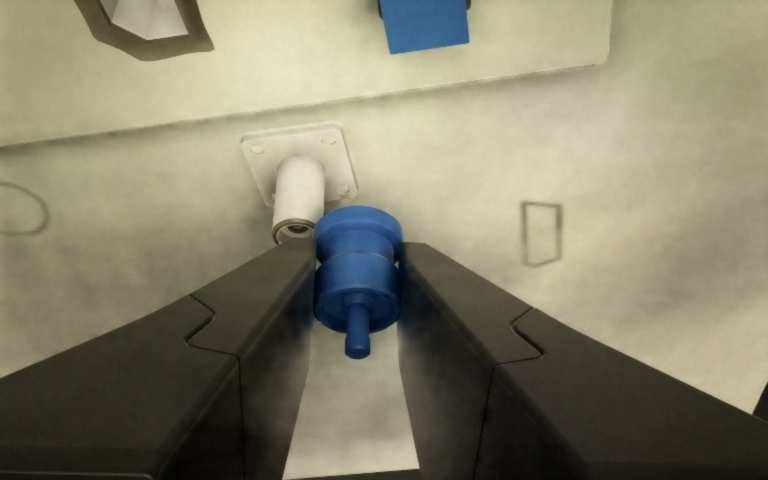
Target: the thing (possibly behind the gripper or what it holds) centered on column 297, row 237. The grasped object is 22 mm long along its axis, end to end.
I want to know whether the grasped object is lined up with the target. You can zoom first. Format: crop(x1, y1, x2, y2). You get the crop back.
crop(190, 120, 470, 400)
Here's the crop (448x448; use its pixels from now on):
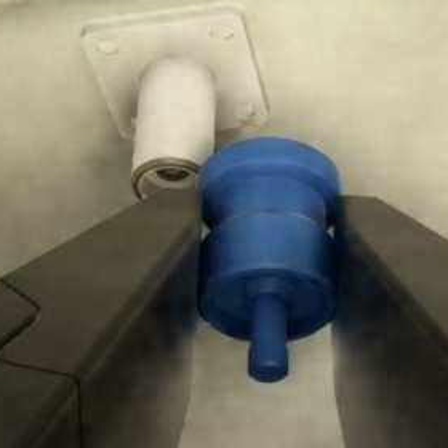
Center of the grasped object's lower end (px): (268, 181)
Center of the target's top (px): (171, 188)
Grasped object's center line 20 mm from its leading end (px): (268, 352)
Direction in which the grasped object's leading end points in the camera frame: [-0.02, -0.78, 0.63]
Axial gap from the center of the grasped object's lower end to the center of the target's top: 0.1 cm
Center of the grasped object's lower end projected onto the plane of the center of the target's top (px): (268, 170)

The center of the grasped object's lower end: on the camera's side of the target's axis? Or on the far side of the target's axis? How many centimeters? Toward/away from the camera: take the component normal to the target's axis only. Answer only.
Camera's side, 0.3 cm

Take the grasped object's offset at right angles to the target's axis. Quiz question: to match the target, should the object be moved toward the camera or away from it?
Away from it
